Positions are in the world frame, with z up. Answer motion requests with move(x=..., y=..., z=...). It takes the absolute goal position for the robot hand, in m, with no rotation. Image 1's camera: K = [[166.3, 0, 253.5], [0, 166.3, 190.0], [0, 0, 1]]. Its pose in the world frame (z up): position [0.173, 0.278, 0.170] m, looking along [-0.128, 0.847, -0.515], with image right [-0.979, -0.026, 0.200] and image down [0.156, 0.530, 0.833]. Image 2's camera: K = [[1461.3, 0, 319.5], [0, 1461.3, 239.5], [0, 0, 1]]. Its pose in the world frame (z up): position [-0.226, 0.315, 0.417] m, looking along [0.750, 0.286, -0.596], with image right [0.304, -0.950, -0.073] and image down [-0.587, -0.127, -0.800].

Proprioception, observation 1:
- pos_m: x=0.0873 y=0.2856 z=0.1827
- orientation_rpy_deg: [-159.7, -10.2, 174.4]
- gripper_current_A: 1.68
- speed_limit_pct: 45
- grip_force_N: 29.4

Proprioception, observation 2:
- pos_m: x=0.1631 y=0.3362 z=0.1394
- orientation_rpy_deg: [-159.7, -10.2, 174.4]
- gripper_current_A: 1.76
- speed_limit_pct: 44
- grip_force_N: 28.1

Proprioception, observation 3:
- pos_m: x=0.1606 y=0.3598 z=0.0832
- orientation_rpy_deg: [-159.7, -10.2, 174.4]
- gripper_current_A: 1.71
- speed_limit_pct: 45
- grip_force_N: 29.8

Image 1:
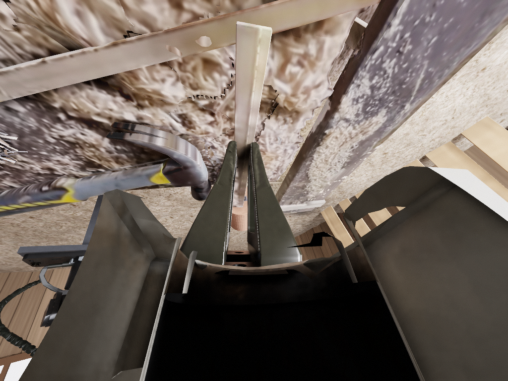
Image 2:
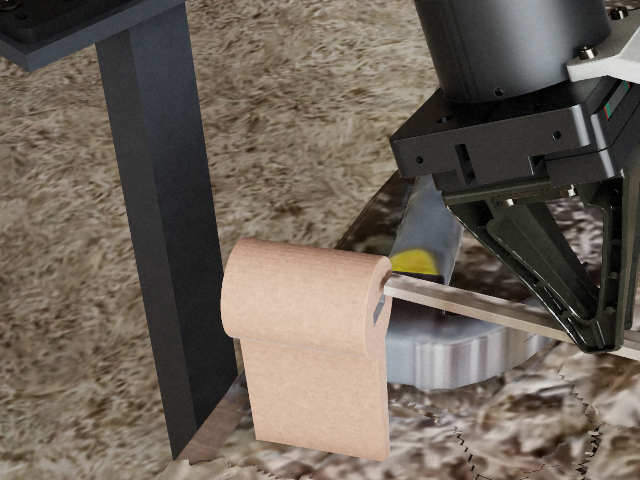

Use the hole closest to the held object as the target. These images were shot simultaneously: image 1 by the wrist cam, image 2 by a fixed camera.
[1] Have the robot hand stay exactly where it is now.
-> move(x=0.1606, y=0.3598, z=0.0832)
